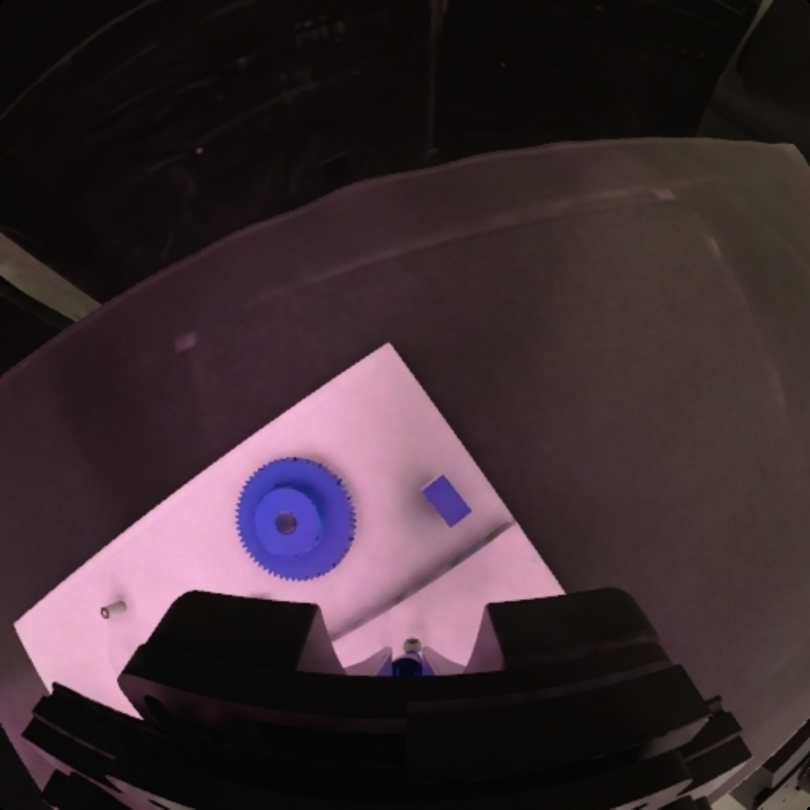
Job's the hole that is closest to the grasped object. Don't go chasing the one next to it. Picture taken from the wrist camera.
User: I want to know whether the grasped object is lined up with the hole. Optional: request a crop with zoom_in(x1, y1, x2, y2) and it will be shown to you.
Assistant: zoom_in(340, 610, 500, 770)
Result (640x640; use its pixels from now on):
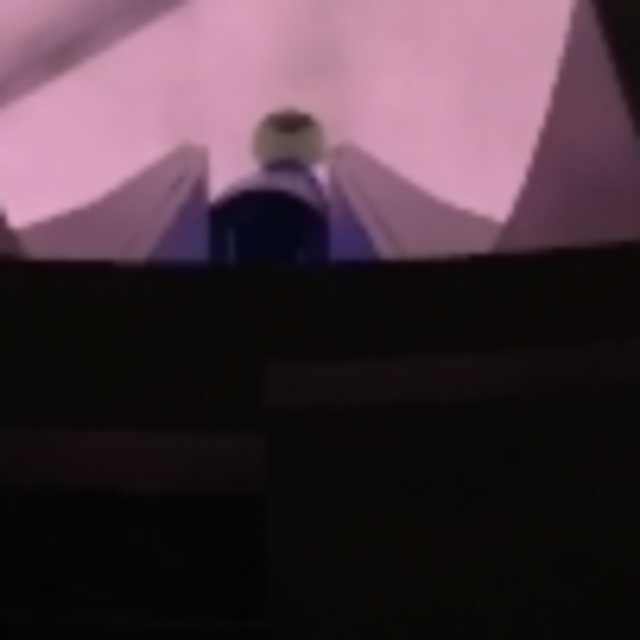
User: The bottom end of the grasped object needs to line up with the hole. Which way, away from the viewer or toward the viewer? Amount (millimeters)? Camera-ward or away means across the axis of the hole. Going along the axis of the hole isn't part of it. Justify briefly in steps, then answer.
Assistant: Leading end at (285, 193), hole at (289, 143)
Gap along the axis ≈ 19.6 mm
Pushed straight in, it lands at (284, 124)
Its miss has a component of 19.1 px toward the viewer
Scale that way ≈ 7.11 px/mm
Offset = 19.1 / 7.11 = 2.7 mm
Final answer: away, 2.7 mm
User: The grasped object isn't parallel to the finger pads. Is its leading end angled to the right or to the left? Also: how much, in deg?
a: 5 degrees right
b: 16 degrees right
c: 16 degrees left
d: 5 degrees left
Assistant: a
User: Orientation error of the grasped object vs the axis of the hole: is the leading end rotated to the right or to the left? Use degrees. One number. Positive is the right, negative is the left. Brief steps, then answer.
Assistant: Leading end at (285, 193)
20 mm back along its center line: (270, 232)
If it were straight, that would be at (285, 278)
The difference has a component of 15.3 px to the left
At about 10.34 px/mm, that's 15.3 / 10.34 = 1.5 mm
Its rear end leans asin(1.5 / 20) = 4° that way, so its leading end points to the right
Final answer: 4
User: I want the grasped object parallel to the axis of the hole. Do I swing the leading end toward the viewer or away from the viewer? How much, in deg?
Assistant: toward, 15 degrees
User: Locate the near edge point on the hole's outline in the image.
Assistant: (288, 111)
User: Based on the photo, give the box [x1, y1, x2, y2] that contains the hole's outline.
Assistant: [251, 111, 326, 175]
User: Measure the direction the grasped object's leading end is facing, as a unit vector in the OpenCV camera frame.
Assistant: [0.09, 0.42, 0.90]
